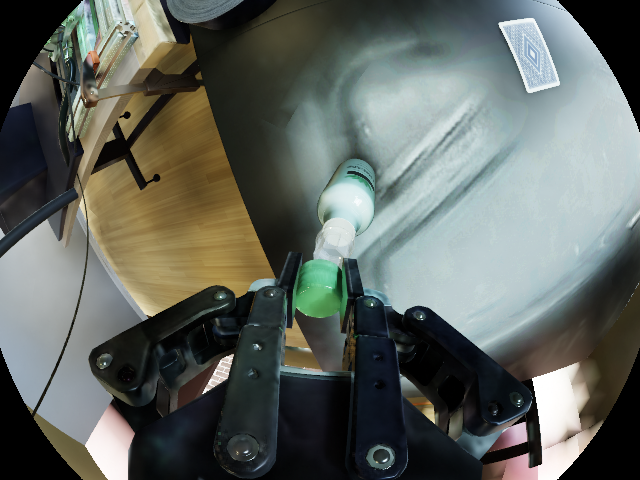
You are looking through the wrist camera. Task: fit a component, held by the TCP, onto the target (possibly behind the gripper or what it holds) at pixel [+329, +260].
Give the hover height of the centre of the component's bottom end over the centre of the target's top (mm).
12 mm

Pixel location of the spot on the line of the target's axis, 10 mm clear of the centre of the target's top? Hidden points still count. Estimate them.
(326,271)

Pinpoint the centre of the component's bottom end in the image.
(320,276)

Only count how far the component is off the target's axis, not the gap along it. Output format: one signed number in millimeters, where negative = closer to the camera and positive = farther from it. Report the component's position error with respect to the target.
3

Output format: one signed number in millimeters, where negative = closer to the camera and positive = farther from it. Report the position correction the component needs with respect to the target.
-3

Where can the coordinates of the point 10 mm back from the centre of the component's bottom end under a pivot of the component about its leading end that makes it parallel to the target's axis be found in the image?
(315,289)

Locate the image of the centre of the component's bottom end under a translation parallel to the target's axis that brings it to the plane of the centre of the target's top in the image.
(324,263)

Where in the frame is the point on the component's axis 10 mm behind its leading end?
(319,289)

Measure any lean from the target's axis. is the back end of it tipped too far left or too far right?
right
